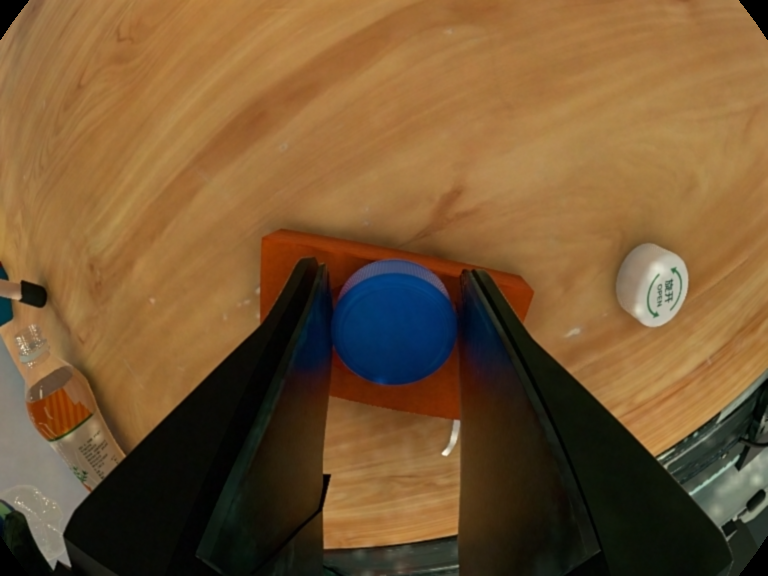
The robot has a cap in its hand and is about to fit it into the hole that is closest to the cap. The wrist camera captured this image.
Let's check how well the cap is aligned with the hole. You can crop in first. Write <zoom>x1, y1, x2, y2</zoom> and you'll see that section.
<zoom>230, 150, 540, 460</zoom>
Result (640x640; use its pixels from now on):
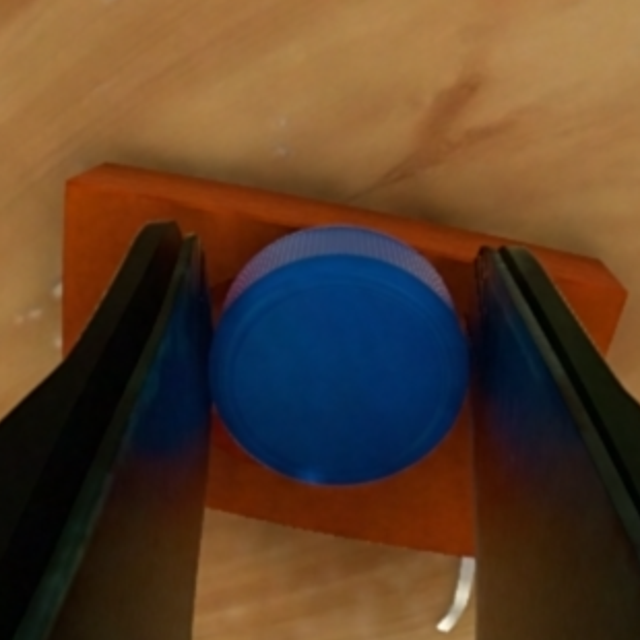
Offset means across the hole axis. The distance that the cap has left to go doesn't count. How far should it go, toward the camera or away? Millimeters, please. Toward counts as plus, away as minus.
-16.6 mm
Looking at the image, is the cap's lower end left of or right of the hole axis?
Right
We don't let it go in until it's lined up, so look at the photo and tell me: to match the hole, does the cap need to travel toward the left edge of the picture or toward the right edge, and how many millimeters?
Toward the left edge, 6.8 mm
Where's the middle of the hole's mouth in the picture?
(277, 379)
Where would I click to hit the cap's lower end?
(338, 340)
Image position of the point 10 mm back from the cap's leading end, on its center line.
(338, 378)
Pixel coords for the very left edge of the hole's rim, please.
(169, 347)
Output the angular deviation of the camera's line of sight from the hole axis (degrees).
31.0
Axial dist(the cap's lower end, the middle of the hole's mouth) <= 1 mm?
No
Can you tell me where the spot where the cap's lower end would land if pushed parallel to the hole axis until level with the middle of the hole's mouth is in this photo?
(346, 298)
